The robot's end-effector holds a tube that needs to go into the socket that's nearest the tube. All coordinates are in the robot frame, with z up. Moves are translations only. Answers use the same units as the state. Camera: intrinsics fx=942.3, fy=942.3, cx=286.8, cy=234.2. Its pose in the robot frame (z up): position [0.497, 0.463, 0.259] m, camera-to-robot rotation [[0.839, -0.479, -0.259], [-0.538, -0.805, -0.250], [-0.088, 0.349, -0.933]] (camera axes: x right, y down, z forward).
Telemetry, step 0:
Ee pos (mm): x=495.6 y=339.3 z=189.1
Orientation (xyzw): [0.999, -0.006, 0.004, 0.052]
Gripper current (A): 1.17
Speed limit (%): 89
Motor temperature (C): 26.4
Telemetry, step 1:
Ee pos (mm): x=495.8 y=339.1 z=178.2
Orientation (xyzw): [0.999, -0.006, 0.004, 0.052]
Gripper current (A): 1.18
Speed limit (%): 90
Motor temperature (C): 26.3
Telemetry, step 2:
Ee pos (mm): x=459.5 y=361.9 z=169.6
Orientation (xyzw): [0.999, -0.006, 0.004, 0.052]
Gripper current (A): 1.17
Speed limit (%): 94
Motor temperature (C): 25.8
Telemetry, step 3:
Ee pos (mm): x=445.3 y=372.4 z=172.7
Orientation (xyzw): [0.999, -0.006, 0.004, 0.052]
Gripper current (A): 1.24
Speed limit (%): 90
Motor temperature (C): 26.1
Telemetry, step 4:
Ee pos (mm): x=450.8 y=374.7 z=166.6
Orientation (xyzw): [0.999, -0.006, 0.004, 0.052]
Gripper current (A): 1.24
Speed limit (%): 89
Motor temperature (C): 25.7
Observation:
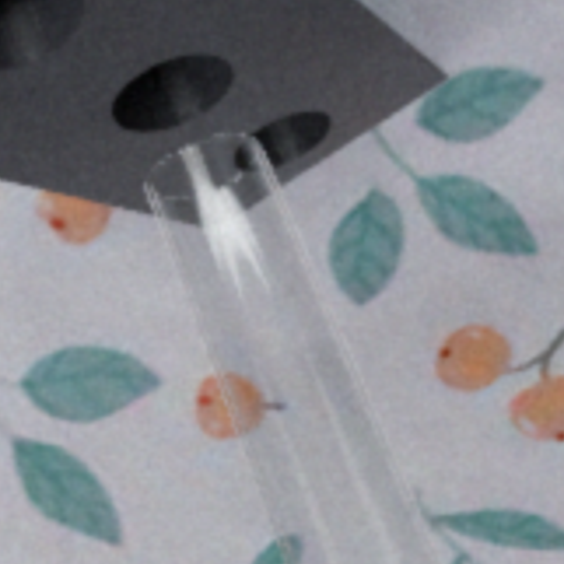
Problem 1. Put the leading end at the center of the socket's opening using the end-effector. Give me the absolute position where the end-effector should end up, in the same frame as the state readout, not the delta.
x=451.5 y=386.3 z=160.1

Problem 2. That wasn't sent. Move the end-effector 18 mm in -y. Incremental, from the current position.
x=0.0 y=-18.0 z=0.0
